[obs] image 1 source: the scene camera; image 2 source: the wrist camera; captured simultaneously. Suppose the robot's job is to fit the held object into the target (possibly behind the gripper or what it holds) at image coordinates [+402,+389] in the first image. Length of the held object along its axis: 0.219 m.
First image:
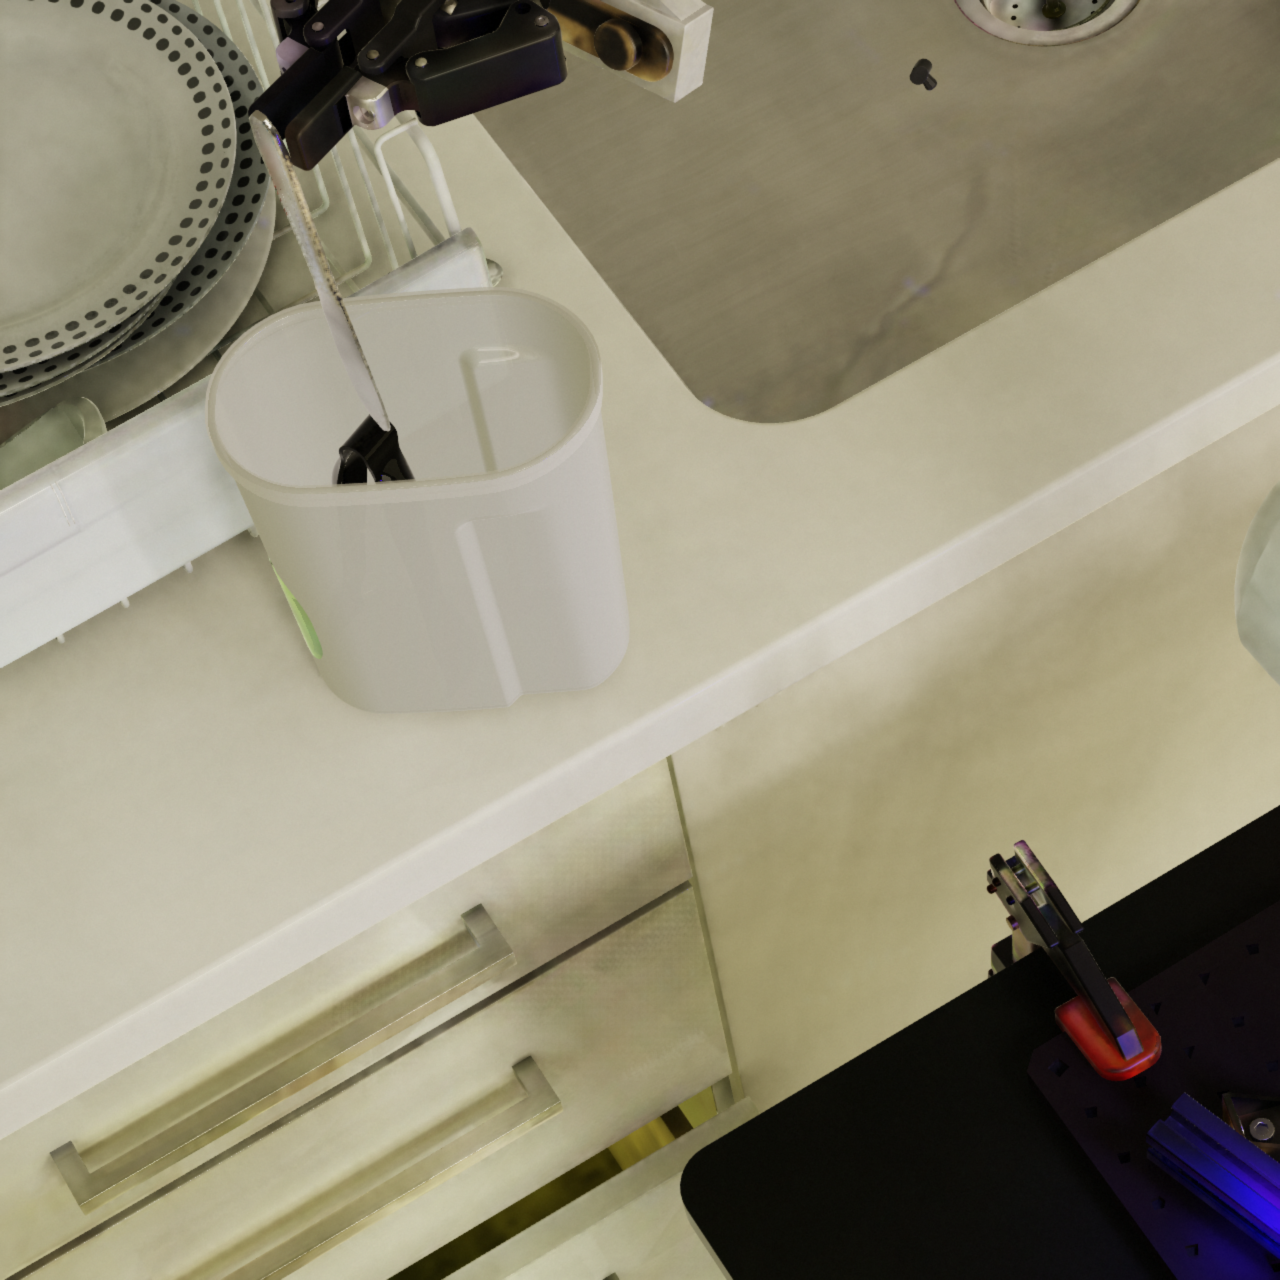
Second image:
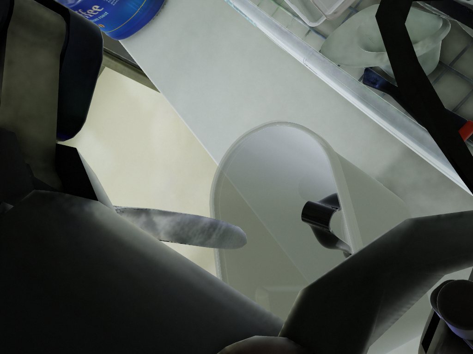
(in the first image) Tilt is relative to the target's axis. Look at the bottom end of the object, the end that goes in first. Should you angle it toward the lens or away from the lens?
toward

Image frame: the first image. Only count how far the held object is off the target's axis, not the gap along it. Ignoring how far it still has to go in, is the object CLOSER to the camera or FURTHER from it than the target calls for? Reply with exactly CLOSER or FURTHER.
CLOSER

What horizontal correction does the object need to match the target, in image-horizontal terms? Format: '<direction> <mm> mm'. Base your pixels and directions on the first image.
right 12 mm

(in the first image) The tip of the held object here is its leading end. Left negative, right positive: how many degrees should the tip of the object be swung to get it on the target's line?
-3°

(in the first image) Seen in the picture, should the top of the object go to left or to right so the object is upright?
right

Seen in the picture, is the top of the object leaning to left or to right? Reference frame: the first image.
left
